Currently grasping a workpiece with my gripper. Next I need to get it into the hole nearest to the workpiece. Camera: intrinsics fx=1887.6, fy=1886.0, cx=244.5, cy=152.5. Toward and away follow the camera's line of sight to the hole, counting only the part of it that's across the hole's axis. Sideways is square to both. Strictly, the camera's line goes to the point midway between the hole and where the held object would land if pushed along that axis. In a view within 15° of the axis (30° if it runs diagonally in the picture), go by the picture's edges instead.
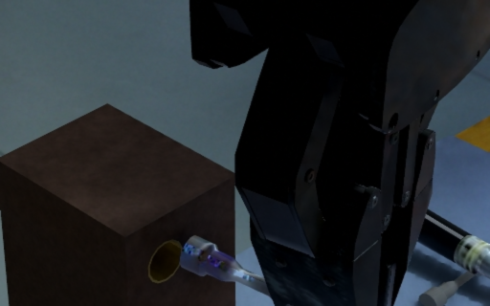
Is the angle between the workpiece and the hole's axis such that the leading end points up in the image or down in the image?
Down

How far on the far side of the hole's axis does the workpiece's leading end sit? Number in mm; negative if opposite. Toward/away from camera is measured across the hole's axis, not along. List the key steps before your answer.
Leading end at [189, 251], hole at [165, 261]
Gap along the axis ≈ 4.2 mm
Pushed straight in, it lands at [179, 245]
Its miss has a component of 4.0 px away from the camera
Scale that way ≈ 1.99 px/mm
Offset = 4.0 / 1.99 = 2.0 mm
Answer: 2.0

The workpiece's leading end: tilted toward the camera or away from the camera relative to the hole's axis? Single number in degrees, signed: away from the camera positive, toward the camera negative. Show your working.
Leading end at [189, 251]
20 mm back along its center line: [246, 277]
If it were straight, that would be at [236, 279]
The difference has a component of 7.8 px away from the camera
At about 1.93 px/mm, that's 7.8 / 1.93 = 4.0 mm
Its back end leans asin(4.0 / 20) = 12° that way, so its leading end points toward the camera
Answer: -12

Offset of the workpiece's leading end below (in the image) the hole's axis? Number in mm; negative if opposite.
-6.2
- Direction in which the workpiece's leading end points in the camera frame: [-0.84, -0.35, 0.40]
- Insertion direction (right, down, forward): [-0.71, -0.38, 0.59]
